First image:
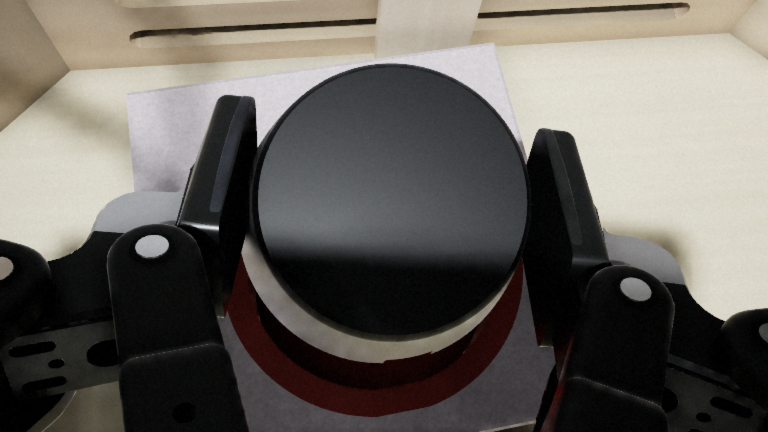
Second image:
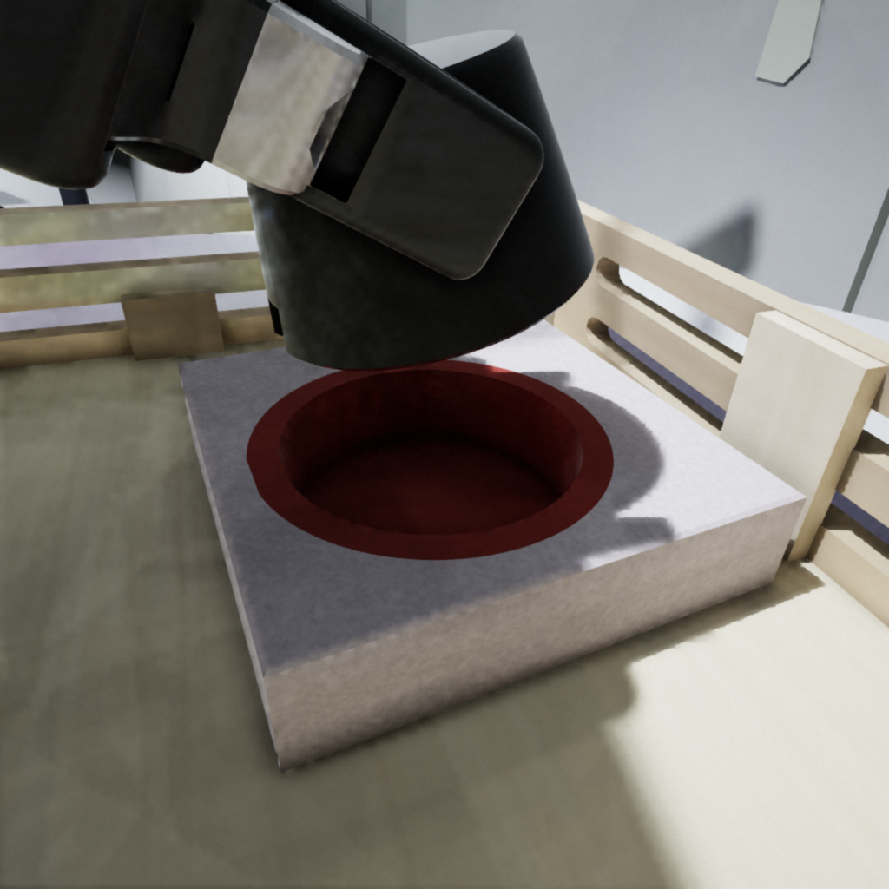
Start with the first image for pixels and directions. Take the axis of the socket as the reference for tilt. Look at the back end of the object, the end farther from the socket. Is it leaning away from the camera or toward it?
Toward it
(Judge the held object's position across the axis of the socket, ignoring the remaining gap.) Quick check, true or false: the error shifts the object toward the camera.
True
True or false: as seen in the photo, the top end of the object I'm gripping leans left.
False
